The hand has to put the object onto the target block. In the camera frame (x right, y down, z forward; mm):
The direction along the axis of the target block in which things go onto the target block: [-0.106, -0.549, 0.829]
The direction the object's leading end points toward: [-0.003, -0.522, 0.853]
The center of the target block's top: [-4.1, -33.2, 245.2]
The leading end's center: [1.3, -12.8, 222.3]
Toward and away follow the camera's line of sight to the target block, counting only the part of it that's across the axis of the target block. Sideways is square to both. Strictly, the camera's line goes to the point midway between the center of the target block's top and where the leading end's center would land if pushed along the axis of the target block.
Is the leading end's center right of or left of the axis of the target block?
Right

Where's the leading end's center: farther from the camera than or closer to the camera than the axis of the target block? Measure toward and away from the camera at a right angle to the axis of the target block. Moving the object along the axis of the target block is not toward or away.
Farther

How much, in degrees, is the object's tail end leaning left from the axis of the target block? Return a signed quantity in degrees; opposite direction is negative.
5

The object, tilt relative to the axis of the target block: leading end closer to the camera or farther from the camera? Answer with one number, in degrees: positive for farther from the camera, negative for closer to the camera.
3
